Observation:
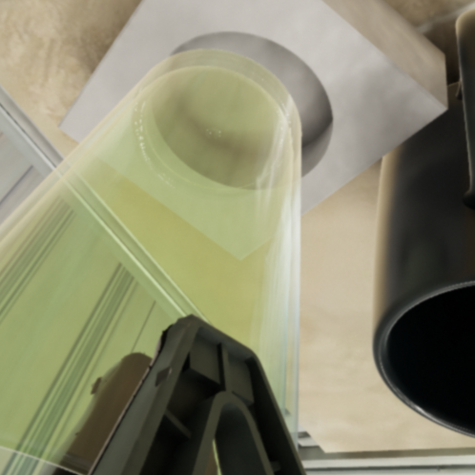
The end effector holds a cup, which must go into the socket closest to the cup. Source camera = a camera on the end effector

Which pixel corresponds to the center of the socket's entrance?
(238, 117)

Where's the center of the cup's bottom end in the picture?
(215, 128)

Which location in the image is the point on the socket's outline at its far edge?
(208, 178)

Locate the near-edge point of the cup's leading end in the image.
(248, 55)

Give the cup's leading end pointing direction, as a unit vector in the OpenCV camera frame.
[0.21, -0.54, 0.82]

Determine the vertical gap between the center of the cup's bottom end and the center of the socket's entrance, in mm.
7.2 mm

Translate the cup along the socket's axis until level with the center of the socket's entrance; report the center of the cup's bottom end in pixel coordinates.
(220, 117)

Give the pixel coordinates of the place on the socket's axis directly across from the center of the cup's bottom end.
(233, 128)

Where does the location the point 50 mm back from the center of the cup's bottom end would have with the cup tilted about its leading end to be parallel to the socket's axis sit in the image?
(167, 224)

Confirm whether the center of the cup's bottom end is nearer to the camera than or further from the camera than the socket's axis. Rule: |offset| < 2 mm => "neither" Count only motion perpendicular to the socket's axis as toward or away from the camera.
further

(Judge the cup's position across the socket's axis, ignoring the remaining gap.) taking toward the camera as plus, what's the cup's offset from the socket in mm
-3.3 mm

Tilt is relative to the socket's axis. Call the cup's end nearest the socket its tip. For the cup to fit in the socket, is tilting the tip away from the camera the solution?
No

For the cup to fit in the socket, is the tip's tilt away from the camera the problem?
Yes

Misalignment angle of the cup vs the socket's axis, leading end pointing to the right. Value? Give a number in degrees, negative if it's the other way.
-2

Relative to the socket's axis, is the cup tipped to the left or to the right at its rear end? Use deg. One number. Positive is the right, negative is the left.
2

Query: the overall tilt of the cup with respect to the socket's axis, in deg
6°
